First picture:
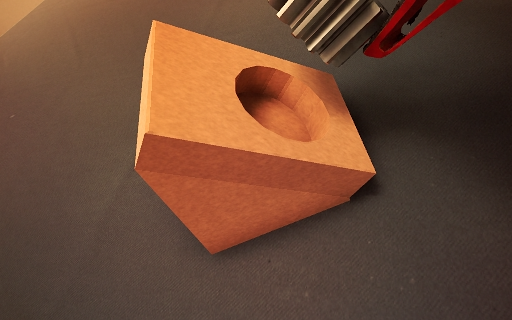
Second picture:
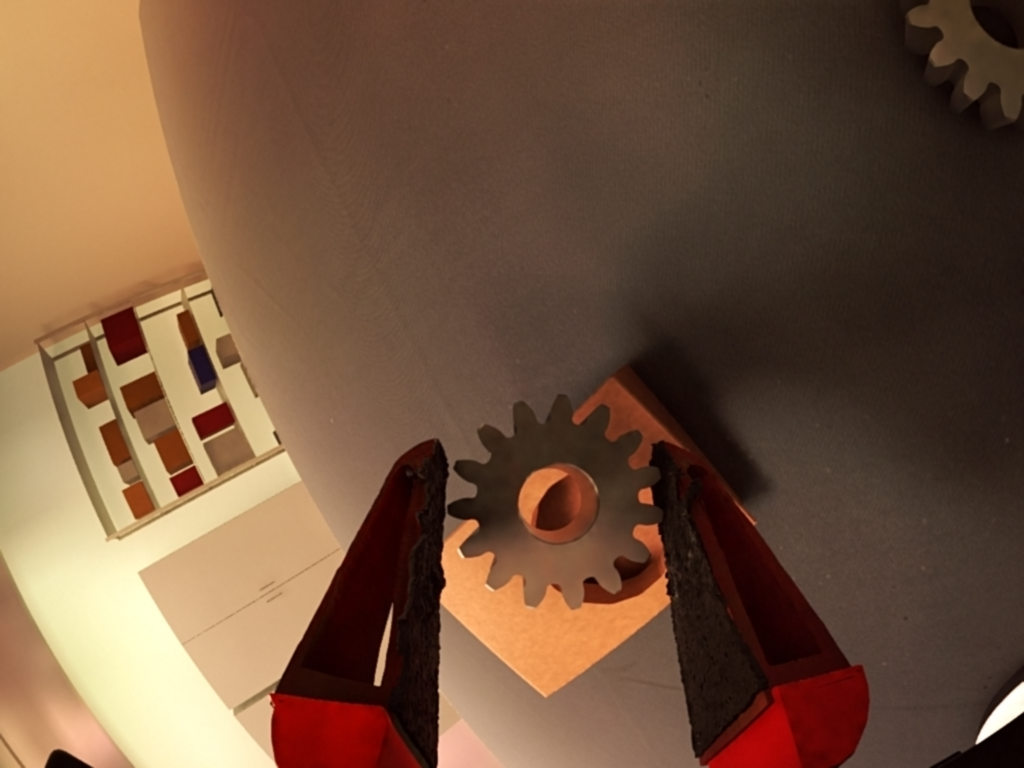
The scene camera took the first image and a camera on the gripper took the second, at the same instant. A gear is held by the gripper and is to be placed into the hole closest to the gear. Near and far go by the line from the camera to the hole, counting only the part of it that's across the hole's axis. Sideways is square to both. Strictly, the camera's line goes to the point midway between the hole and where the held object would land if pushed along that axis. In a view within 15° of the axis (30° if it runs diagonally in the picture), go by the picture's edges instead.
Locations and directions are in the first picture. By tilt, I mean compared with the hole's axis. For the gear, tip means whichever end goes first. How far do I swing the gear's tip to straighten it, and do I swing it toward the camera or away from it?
9°, away from the camera
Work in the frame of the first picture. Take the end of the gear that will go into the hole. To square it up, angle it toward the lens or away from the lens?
Away from the lens
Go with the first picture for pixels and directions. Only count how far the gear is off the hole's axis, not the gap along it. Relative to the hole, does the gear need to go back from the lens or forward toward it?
Forward toward the lens, 19.6 mm.
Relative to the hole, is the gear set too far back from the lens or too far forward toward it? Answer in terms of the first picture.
Too far back from the lens, 19.6 mm.
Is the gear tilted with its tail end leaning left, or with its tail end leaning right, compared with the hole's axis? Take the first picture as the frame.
right
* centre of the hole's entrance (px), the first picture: (284, 101)
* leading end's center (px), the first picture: (304, 28)
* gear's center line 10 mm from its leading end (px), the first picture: (323, 8)
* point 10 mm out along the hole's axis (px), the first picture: (296, 82)
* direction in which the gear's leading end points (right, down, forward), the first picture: [-0.63, 0.56, 0.54]
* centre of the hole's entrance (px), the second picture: (602, 538)
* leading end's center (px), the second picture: (549, 499)
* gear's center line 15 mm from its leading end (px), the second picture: (554, 501)
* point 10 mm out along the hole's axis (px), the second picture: (602, 549)
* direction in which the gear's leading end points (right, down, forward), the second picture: [0.01, 0.21, 0.98]
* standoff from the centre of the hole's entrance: 21.7 mm
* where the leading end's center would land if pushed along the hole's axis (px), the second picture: (558, 481)
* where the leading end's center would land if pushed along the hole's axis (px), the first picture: (280, 70)
